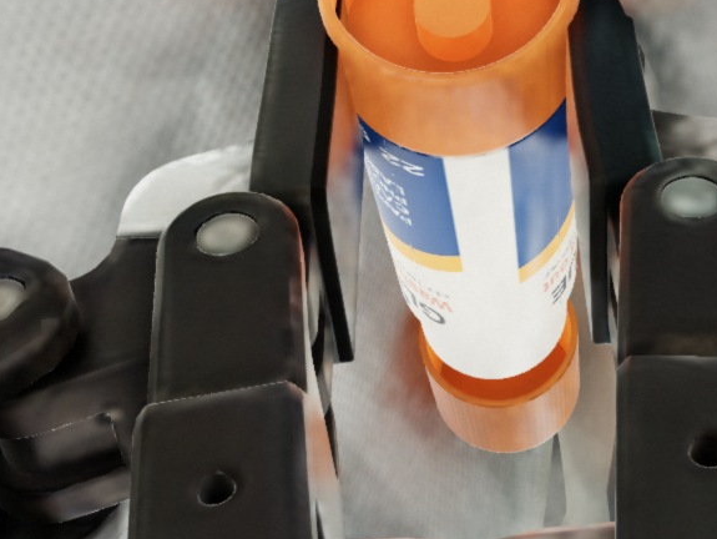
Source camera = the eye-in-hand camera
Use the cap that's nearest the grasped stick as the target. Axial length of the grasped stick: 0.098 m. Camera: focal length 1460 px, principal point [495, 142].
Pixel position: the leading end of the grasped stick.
[493, 308]

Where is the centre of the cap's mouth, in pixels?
[498, 331]

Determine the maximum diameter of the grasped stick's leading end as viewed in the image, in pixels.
147

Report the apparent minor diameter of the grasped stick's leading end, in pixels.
137

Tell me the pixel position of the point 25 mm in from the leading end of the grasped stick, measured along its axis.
[485, 248]

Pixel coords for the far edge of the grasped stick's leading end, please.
[482, 241]

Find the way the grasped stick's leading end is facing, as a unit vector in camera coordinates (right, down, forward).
[0.05, 0.45, 0.89]

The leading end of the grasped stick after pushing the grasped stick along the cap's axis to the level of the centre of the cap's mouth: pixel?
[498, 340]

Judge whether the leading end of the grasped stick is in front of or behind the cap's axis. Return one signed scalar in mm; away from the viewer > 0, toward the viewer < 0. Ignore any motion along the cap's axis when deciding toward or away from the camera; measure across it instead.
-1.6

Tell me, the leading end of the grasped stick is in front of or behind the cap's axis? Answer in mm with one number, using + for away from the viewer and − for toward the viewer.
-1.6

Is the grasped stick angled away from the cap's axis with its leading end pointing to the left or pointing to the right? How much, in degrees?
1° left

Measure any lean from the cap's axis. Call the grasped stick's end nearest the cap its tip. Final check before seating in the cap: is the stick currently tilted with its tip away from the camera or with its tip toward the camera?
It is tilted with its tip 4° away from the camera.

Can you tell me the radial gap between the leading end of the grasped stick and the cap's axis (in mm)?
1.6
